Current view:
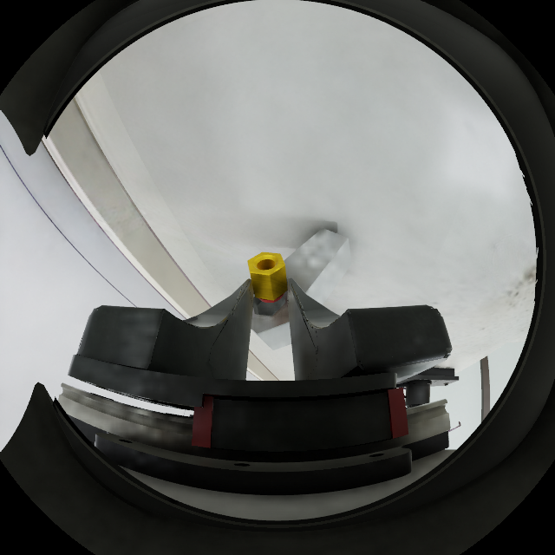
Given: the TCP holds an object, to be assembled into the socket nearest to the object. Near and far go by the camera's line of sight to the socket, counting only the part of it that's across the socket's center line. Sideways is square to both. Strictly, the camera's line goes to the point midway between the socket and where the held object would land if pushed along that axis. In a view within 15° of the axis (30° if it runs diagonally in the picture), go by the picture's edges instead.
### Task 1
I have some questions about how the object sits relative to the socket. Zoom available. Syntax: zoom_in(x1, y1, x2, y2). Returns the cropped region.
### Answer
zoom_in(220, 240, 320, 340)
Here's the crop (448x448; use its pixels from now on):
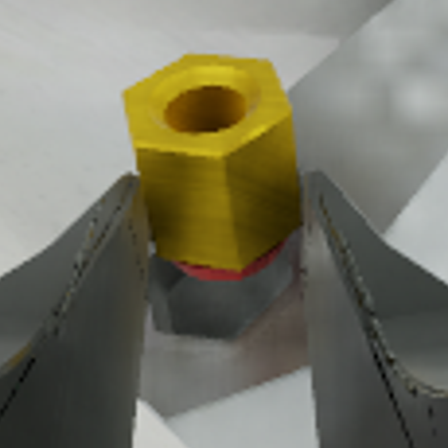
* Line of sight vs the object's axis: 46°
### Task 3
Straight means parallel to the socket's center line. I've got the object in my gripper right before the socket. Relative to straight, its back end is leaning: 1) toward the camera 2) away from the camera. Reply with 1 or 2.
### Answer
2
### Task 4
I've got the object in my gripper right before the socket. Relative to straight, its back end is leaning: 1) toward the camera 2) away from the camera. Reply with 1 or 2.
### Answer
2
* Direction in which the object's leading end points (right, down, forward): [0.09, 0.76, 0.64]
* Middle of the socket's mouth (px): (215, 271)
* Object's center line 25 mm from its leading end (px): (205, 110)
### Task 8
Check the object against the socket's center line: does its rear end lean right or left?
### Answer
Right
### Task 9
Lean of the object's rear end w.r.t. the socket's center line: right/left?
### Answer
Right
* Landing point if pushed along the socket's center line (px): (241, 262)
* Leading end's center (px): (226, 239)
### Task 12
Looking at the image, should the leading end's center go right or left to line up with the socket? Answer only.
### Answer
Left
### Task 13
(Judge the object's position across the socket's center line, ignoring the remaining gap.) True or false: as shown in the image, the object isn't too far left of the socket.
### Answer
True
